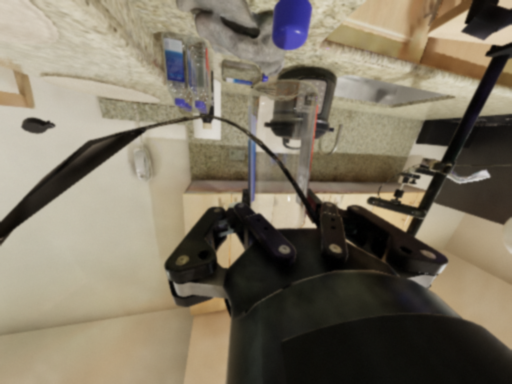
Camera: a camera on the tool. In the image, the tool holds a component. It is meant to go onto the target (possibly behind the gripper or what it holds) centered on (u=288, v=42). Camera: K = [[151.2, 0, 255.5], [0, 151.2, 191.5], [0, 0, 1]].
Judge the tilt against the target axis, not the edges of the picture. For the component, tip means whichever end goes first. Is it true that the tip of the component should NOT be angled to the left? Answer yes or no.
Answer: yes
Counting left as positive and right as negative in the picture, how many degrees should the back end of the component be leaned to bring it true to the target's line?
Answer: 4°
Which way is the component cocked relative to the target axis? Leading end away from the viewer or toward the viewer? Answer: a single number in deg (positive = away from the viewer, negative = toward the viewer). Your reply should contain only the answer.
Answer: +3
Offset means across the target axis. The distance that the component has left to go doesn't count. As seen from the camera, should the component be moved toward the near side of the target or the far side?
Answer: far
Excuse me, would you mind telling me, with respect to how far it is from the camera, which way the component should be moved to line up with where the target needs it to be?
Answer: Farther from the camera
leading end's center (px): (282, 89)
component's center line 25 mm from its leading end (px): (280, 119)
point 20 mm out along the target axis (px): (285, 70)
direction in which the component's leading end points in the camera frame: [0.01, -0.96, -0.28]
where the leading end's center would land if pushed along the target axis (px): (287, 39)
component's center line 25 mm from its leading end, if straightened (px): (278, 119)
